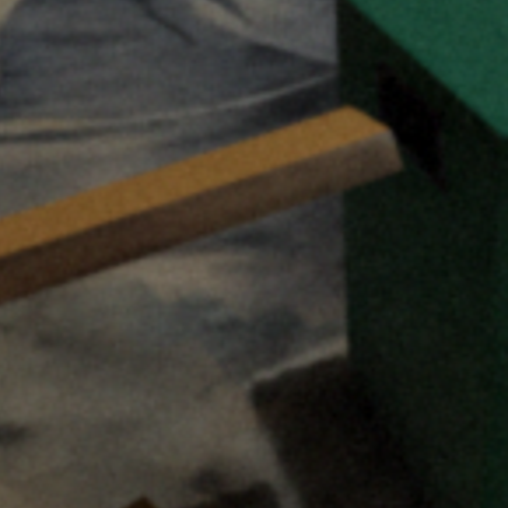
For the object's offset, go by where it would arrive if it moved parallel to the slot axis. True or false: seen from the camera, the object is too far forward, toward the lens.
True

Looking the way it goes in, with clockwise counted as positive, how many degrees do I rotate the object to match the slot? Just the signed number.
+12

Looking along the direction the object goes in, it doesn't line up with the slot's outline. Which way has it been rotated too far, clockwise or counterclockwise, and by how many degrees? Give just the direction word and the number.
counterclockwise 12

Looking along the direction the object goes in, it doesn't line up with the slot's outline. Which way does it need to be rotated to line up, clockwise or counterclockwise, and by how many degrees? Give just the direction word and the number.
clockwise 12

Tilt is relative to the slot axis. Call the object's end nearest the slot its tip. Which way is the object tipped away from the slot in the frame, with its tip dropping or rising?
rising
